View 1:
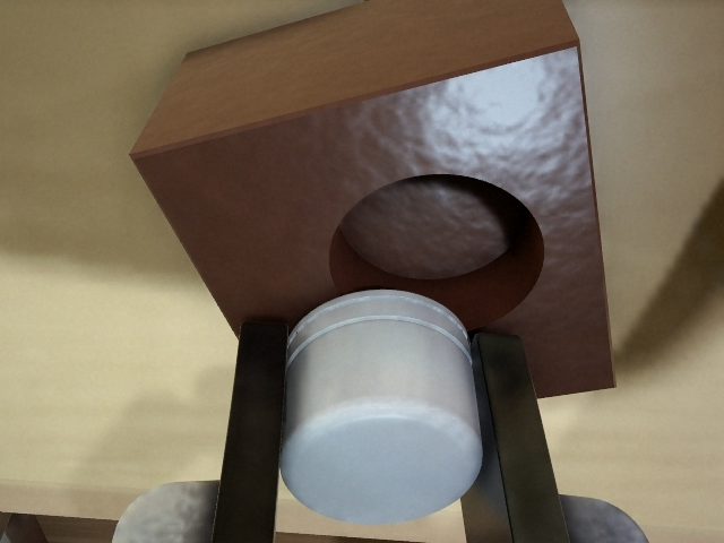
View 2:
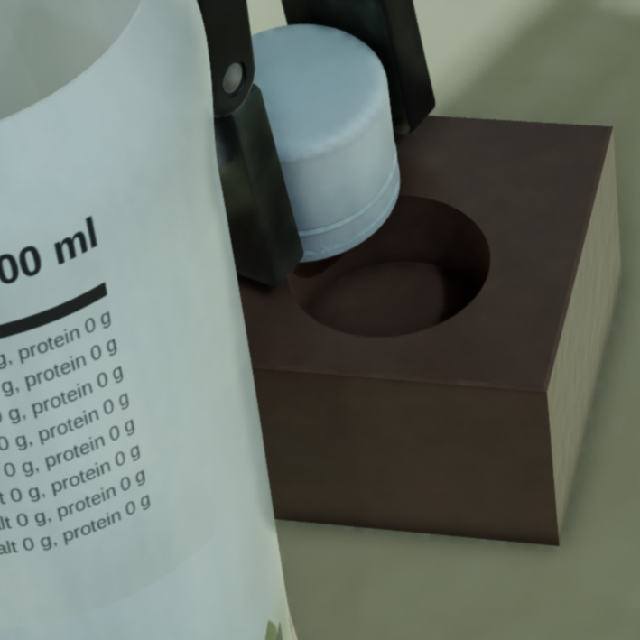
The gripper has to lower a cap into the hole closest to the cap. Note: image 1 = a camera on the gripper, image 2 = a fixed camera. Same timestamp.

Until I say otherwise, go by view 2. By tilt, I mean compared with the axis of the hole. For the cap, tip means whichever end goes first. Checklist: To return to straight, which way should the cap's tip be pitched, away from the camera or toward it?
The tip should be pitched 4.9° toward the camera.
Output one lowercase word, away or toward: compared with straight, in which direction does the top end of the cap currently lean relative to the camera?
toward
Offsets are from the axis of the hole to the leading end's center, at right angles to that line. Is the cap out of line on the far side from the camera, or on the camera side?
On the far side from the camera, 18.2 mm.
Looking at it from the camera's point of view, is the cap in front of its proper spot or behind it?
behind
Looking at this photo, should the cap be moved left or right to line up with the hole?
It should be moved right.
